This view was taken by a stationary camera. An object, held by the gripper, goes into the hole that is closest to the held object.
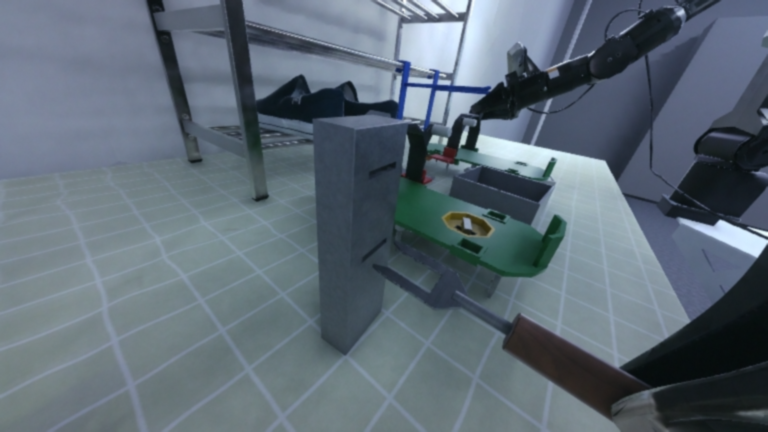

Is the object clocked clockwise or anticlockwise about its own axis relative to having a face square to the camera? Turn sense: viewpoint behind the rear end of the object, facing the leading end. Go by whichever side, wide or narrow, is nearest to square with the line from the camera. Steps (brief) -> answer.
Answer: Across its leading end, its midline runs from [371, 266] to [394, 240]
Square to the camera, that would run from [374, 269] to [393, 237]
So it's rolled about 25° clockwise
=> clockwise

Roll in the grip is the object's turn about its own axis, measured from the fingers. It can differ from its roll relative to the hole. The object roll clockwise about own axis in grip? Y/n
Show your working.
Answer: Across its leading end, its midline runs from [371, 266] to [394, 240]
Square in the fingers, that would run from [372, 260] to [394, 246]
So it's rolled about 26° anticlockwise
=> no

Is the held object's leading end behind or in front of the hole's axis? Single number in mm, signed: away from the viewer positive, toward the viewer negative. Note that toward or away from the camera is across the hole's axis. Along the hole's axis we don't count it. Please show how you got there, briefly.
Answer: Leading end at [383, 253], hole at [375, 249]
Gap along the axis ≈ 6.1 mm
Pushed straight in, it lands at [375, 249]
Its miss has a component of 0.2 px away from the viewer
Scale that way ≈ 0.66 px/mm
Offset = 0.2 / 0.66 = 0.3 mm
=> 0.3

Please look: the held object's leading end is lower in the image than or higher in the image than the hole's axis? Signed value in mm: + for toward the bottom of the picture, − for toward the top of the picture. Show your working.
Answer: Leading end at [383, 253], hole at [375, 249]
Gap along the axis ≈ 6.1 mm
Pushed straight in, it lands at [375, 249]
Its miss has a component of 0.3 px toward the top of the picture
Scale that way ≈ 1.66 px/mm
Offset = 0.3 / 1.66 = 0.2 mm
=> -0.2

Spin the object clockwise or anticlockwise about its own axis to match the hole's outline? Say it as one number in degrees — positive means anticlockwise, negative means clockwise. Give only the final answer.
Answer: -21

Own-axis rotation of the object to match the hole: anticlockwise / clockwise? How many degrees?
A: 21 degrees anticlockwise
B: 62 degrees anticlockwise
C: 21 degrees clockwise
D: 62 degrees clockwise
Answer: C

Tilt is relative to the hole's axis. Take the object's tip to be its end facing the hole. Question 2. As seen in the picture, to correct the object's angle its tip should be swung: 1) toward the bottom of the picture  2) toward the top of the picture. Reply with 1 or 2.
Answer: 1

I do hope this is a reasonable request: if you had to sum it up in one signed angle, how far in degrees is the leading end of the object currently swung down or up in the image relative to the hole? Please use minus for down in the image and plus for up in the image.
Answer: +5°

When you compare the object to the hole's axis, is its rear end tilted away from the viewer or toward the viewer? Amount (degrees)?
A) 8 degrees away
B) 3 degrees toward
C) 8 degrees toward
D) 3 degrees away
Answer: B

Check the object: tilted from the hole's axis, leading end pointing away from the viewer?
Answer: yes

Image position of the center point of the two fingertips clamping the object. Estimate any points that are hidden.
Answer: [626, 410]

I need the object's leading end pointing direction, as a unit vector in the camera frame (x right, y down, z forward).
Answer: [-0.78, -0.40, 0.48]

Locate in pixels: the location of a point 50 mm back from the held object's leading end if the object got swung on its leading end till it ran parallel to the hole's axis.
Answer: [466, 292]

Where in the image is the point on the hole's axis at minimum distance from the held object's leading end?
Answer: [383, 253]
